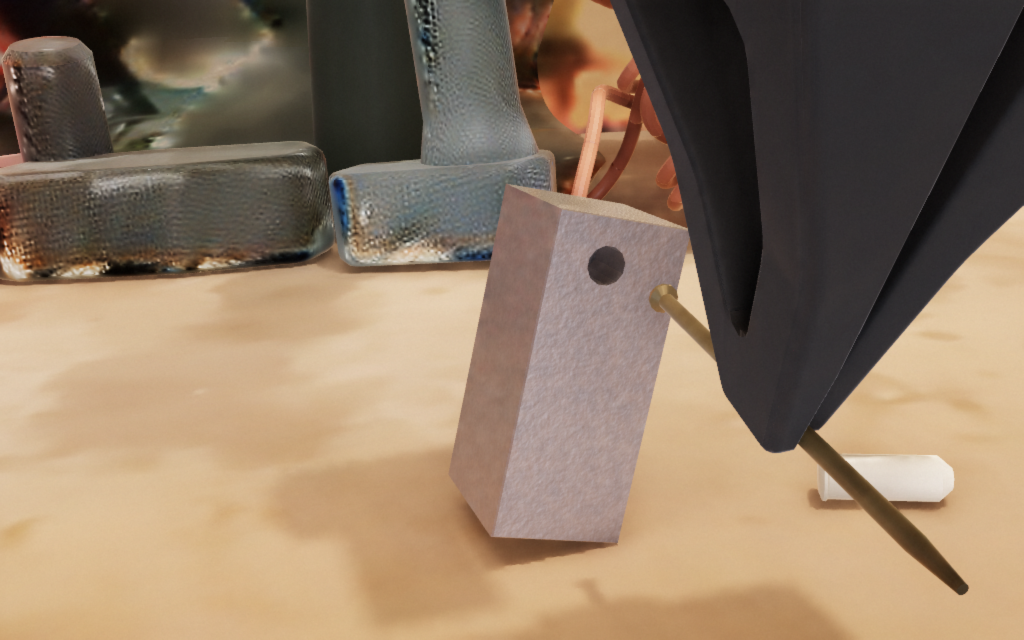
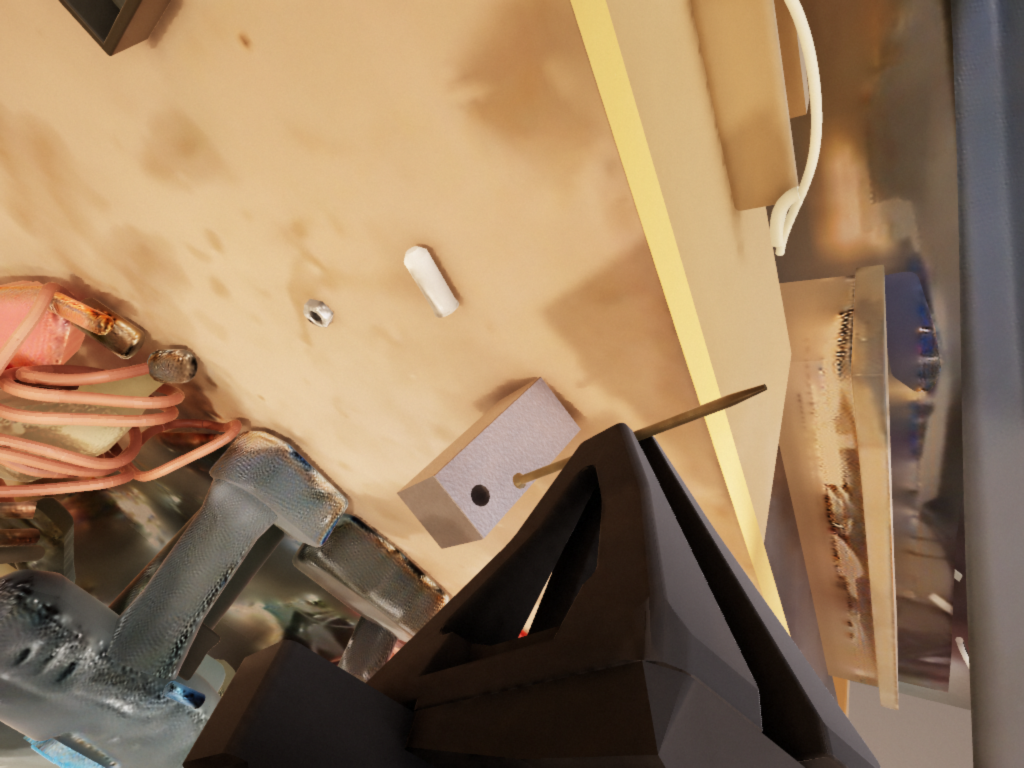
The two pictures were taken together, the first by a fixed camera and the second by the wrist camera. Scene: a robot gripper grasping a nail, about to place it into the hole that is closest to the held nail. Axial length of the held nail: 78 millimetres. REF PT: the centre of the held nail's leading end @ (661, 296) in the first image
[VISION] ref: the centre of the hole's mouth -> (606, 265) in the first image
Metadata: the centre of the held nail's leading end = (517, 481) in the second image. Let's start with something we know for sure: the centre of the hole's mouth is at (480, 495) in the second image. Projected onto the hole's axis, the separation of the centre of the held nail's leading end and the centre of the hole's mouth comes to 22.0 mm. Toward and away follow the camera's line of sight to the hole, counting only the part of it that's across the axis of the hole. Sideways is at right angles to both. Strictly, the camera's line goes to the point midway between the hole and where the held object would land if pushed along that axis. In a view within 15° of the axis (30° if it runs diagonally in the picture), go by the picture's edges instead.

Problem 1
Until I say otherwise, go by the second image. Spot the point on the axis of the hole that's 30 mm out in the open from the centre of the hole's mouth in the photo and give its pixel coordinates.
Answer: (532, 476)
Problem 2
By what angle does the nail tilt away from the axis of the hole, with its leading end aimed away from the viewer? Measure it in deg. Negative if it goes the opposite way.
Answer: -8
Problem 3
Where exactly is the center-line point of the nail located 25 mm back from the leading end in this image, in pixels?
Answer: (578, 458)
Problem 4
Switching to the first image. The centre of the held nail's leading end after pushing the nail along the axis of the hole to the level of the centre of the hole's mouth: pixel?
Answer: (606, 267)
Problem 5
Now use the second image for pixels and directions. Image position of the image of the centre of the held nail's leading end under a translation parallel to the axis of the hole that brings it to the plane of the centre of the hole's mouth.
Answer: (480, 494)
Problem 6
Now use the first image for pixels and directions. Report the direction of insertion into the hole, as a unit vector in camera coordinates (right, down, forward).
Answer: [-0.32, -0.25, 0.91]
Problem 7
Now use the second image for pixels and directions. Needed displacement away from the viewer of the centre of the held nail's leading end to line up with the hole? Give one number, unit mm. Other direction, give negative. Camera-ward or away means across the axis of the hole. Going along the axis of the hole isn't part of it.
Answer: -0.2
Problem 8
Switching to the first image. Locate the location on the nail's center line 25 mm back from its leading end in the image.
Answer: (727, 360)
